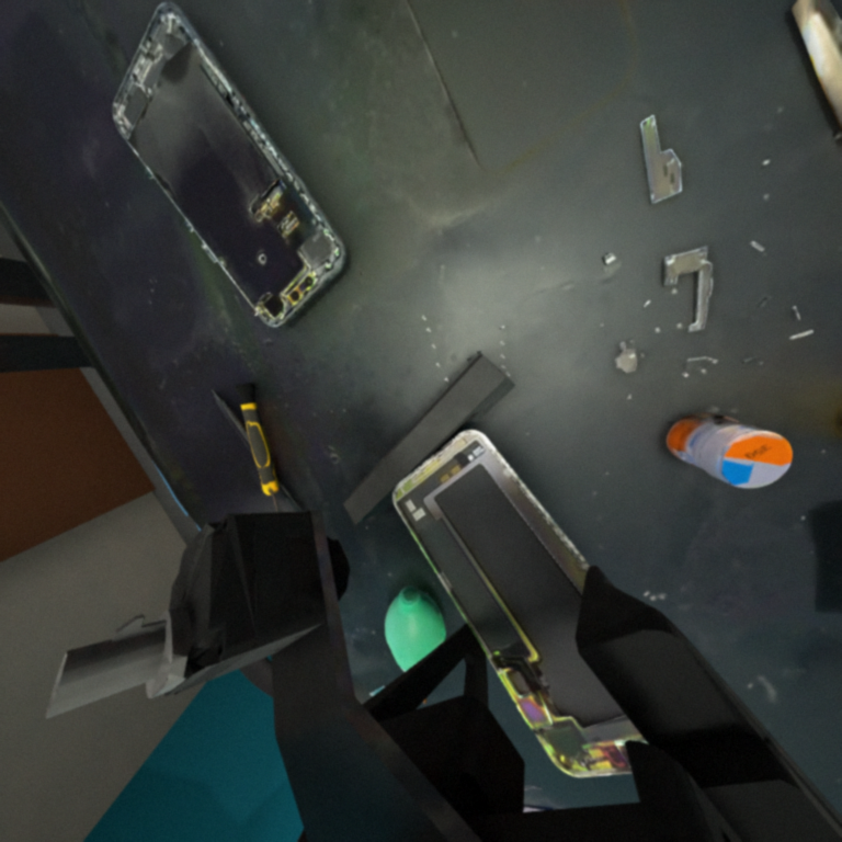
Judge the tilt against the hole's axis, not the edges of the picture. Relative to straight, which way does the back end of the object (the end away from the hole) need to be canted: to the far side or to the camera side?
Camera side
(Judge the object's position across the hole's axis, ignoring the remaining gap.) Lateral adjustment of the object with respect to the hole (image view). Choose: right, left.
Right
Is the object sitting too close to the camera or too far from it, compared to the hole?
Too close
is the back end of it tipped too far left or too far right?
left
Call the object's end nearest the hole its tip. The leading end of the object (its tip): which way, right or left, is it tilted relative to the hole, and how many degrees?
Right, 4°
